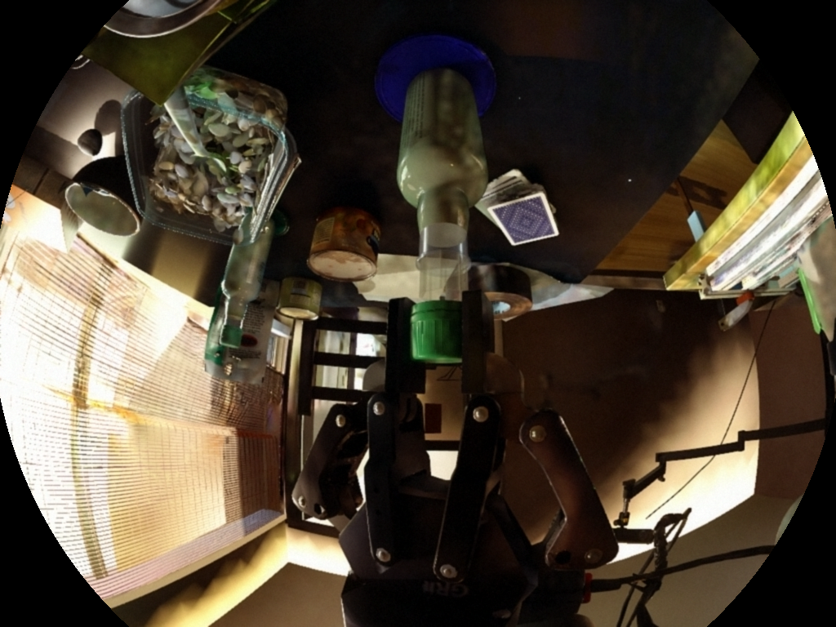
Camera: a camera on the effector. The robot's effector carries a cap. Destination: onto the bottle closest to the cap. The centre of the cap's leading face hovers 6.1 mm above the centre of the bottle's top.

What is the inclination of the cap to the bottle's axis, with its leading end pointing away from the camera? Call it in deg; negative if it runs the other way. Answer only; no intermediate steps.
-3
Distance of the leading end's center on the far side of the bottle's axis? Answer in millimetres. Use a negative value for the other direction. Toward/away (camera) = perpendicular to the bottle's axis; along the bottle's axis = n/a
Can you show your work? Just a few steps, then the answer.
Leading end at [442, 308], bottle at [443, 296]
Gap along the axis ≈ 6.1 mm
Pushed straight on, it lands at [442, 294]
Its miss has a component of 2.6 px towards the camera
Scale that way ≈ 0.86 px/mm
Offset = 2.6 / 0.86 = 3.0 mm
Final answer: -3.0
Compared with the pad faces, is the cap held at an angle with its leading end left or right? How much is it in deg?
0°
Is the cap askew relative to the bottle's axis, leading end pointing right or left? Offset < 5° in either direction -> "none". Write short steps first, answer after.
Leading end at [442, 308]
20 mm back along its center line: [442, 358]
If it were straight, that would be at [441, 357]
The difference has a component of 0.9 px right
At about 2.58 px/mm, that's 0.9 / 2.58 = 0.3 mm
Its tail end leans asin(0.3 / 20) = 1° that way, so its leading end points left
Final answer: none
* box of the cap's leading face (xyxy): [411, 299, 473, 315]
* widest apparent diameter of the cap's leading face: 62 px
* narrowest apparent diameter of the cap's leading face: 16 px
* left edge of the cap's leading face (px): [411, 308]
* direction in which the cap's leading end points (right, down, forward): [0.01, -0.97, 0.24]
